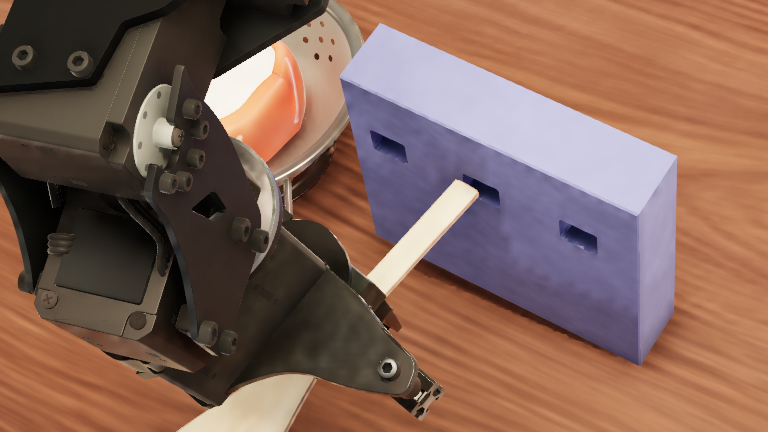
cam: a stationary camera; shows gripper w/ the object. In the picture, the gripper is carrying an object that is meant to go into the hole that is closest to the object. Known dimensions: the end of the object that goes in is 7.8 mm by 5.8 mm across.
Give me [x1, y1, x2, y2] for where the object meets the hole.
[360, 120, 500, 260]
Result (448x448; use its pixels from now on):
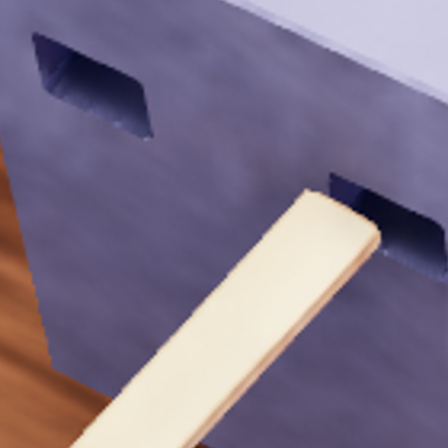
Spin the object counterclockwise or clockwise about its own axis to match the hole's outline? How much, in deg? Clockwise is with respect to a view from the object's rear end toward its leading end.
Counterclockwise, 15°
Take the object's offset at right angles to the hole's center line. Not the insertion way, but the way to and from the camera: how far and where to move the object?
2.6 mm farther from the camera
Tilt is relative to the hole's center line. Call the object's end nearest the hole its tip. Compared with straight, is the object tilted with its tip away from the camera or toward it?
It's tilted with its tip toward the camera.
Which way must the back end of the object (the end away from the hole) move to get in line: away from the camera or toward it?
Toward it
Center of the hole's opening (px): (388, 228)
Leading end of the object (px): (349, 211)
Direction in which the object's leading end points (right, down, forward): [0.66, -0.73, 0.20]
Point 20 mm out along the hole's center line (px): (273, 392)
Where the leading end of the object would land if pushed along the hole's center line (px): (362, 194)
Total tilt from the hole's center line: 13°
